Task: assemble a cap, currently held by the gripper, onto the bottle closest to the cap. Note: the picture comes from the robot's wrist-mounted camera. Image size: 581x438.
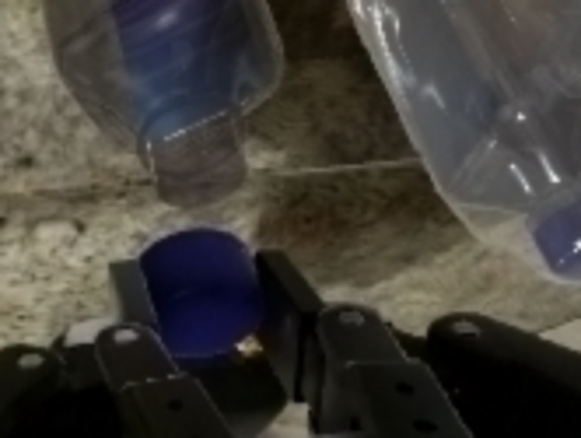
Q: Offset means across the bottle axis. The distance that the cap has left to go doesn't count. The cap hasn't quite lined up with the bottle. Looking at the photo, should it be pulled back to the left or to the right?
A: It should be pulled back to the right.
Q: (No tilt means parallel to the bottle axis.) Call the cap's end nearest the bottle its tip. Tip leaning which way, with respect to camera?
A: Away from the camera.
